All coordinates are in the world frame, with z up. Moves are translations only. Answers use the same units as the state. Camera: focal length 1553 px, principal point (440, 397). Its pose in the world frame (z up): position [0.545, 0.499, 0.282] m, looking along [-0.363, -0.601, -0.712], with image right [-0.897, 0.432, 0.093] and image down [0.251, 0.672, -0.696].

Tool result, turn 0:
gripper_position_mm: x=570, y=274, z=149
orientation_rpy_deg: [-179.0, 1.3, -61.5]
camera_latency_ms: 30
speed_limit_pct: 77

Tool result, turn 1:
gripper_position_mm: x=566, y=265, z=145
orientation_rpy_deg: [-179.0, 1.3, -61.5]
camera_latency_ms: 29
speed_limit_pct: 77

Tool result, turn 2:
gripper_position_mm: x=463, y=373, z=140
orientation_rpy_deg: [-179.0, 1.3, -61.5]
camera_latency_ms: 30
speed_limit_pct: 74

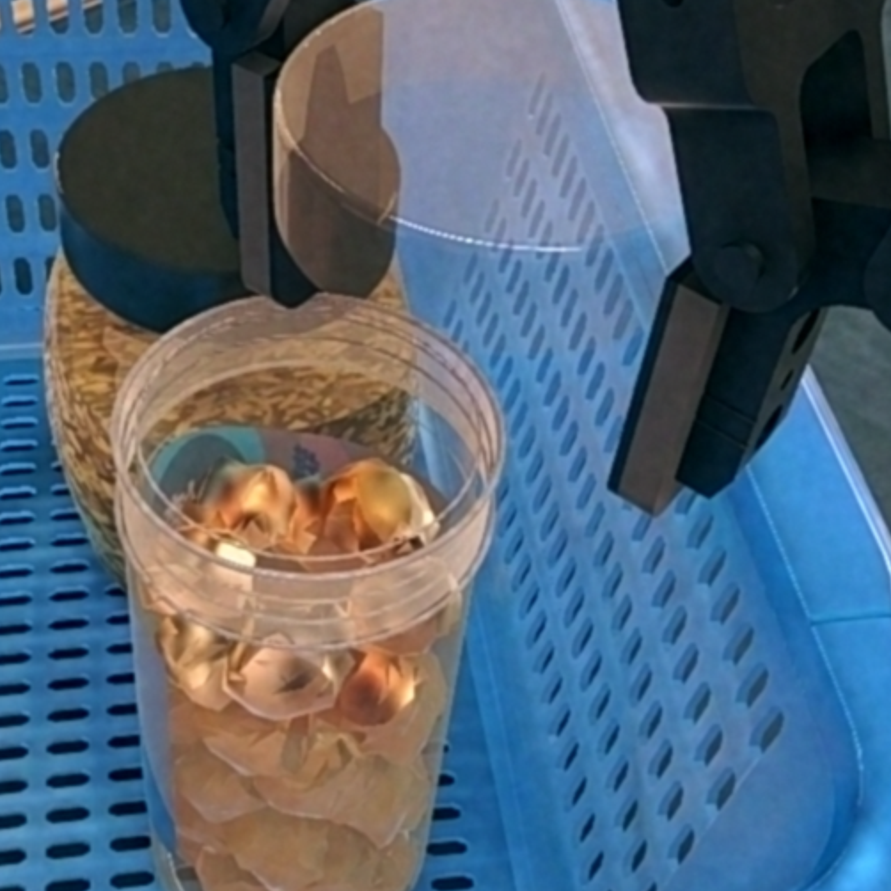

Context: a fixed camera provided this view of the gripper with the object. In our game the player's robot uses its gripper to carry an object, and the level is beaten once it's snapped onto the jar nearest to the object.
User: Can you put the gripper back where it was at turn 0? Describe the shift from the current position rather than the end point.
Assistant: x=107, y=-99, z=9

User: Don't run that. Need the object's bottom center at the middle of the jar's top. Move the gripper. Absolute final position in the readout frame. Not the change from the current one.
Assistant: x=483, y=364, z=100
